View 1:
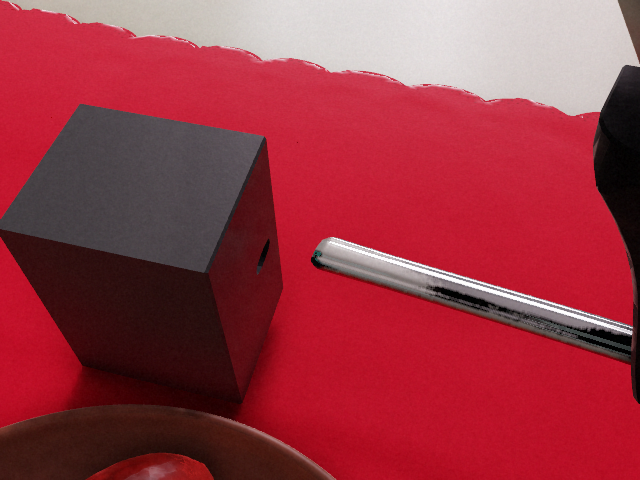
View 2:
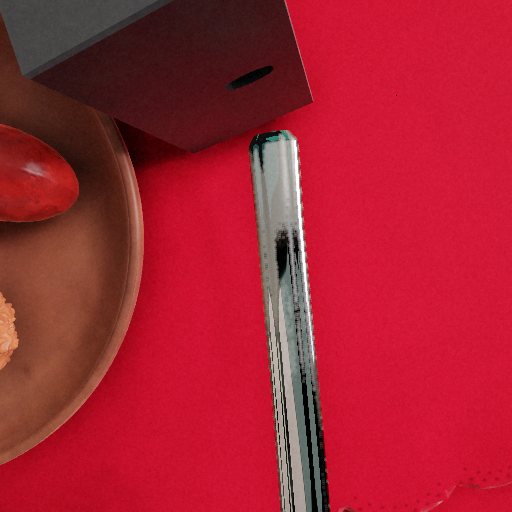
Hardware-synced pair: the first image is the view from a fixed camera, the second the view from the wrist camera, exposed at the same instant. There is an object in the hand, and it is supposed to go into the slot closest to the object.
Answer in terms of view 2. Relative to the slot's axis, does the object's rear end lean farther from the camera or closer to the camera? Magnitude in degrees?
closer, 7.8 deg

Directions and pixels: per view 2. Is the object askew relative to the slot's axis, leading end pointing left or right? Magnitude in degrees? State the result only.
right, 14.0 deg

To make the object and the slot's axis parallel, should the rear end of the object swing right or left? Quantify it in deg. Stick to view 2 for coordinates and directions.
right, 14.0 deg

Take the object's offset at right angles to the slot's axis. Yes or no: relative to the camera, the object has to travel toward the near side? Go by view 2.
No

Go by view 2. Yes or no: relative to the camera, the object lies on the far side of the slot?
No
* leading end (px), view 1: [317, 250]
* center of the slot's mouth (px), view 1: [263, 256]
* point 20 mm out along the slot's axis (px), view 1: [334, 271]
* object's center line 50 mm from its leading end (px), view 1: [502, 308]
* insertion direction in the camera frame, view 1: [-0.97, -0.19, 0.17]
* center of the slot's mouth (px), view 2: [249, 78]
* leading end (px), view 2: [272, 134]
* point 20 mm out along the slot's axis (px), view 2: [278, 163]
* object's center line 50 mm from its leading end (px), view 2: [290, 380]
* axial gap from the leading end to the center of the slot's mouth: 15 mm
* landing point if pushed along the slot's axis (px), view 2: [248, 64]
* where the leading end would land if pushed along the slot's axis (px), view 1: [262, 239]
